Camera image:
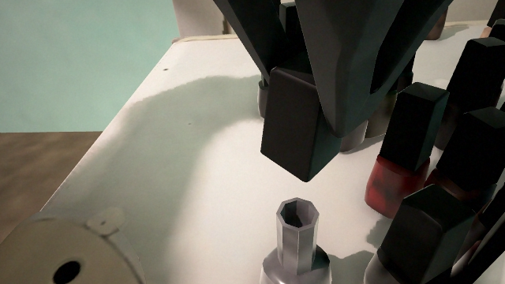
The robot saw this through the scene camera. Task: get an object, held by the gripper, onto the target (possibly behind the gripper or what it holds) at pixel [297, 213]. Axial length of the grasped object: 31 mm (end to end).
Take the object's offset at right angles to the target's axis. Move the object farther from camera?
No
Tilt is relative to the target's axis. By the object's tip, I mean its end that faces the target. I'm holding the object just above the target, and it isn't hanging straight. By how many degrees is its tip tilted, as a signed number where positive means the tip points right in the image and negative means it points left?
-5.0°
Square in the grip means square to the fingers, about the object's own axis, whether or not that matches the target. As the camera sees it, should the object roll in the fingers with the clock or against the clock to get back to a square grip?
with the clock
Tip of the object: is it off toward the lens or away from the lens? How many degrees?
Away from the lens, 6.0°
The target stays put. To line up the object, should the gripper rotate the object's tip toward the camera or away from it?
Rotate the tip 6.0° toward the camera.
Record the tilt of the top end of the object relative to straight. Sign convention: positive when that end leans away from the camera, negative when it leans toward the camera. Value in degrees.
-6.0°
